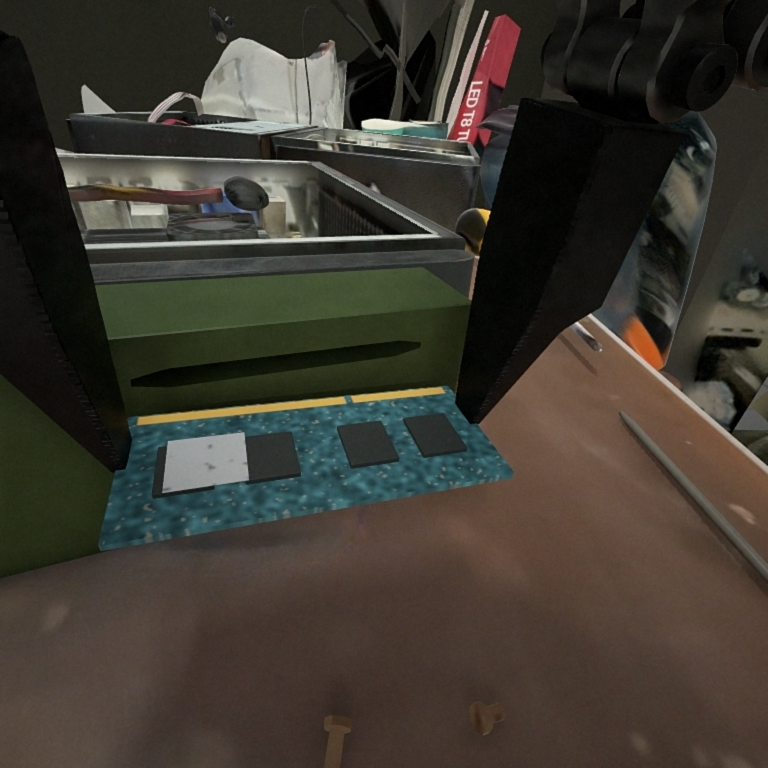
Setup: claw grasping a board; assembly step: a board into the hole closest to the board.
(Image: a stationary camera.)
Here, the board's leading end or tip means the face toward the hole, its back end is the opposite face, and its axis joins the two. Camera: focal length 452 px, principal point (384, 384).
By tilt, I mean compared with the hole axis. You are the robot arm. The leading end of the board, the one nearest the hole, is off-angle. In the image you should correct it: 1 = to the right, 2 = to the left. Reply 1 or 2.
2

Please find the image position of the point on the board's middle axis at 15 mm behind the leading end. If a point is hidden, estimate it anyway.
(318, 447)

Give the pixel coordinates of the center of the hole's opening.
(293, 361)

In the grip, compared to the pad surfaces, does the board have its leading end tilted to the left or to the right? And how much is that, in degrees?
0.0 degrees

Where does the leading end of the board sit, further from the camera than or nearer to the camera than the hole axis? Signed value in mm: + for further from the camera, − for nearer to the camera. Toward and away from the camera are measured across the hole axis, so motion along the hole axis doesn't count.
0.9

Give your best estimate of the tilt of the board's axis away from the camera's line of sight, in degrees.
36.6

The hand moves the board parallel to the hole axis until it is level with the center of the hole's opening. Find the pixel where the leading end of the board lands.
(288, 367)

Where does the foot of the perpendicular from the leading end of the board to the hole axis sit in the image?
(311, 395)

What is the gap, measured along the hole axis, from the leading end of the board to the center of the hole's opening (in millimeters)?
14.8

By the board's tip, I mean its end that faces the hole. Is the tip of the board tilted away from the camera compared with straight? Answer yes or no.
yes

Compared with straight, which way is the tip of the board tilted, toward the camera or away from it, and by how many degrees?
Away from the camera, 1.8°

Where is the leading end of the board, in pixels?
(305, 401)

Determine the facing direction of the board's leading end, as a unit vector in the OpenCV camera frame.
[-0.30, -0.54, 0.78]
